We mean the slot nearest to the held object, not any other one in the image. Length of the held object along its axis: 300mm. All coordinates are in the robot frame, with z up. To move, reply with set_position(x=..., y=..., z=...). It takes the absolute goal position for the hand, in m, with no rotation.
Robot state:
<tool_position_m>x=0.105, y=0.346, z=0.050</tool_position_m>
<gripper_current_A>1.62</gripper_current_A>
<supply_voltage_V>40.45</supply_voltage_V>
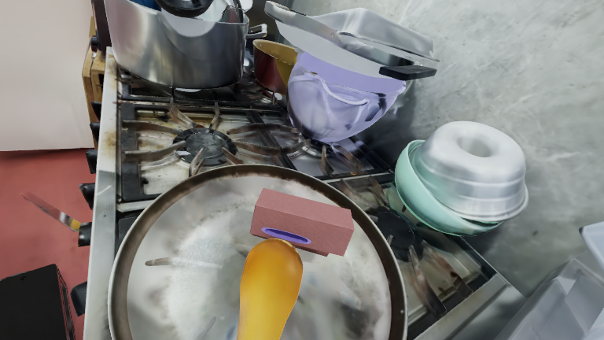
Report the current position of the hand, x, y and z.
x=0.105, y=0.346, z=0.050

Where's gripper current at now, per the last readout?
1.62 A

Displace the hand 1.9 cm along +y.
set_position(x=0.105, y=0.365, z=0.050)
